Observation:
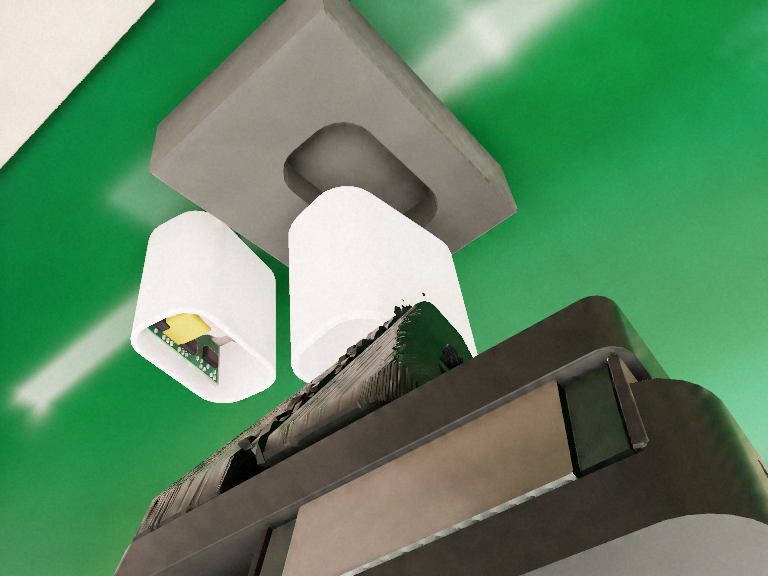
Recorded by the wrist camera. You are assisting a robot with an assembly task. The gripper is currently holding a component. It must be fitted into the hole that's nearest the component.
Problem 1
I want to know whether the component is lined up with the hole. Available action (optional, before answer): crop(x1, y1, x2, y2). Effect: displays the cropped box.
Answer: crop(170, 20, 500, 350)
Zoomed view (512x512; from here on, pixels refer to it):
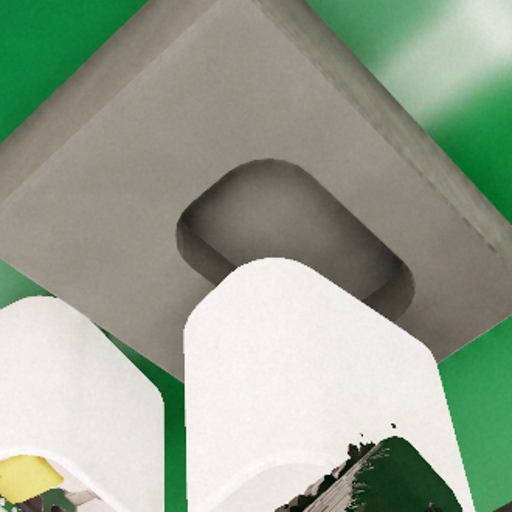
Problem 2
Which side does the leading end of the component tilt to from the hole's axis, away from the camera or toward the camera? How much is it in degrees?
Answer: 0°
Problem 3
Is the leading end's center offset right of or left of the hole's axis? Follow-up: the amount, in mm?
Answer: Right, 0.2 mm
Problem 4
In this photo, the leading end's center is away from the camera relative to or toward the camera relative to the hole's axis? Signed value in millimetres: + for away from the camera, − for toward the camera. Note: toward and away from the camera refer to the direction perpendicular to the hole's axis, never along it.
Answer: +6.2
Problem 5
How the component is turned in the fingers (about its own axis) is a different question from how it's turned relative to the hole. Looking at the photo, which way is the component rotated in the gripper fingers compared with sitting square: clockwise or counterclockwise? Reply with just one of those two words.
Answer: counterclockwise
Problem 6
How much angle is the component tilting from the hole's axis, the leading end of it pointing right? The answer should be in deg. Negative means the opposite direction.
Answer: 0
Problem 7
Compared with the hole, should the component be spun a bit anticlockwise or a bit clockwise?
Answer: clockwise
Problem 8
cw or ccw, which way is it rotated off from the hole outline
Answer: ccw
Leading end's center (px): (313, 351)
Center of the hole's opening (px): (299, 265)
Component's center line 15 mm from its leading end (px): (323, 414)
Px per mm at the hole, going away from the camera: 4.5
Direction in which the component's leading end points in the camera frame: [-0.11, -0.72, 0.69]
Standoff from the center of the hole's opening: 15.7 mm
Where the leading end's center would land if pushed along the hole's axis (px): (304, 292)
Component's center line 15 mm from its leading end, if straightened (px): (323, 414)
